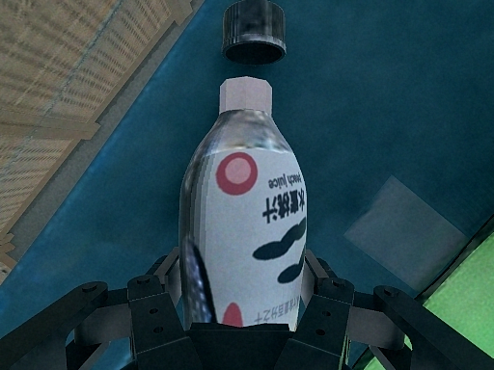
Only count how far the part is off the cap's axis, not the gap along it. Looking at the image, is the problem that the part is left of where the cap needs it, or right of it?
It's left of it.
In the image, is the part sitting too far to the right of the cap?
No
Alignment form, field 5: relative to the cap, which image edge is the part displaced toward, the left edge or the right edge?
Left edge
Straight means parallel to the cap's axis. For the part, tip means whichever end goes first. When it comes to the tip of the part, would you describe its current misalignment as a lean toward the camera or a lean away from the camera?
Away
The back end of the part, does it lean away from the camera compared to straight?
No
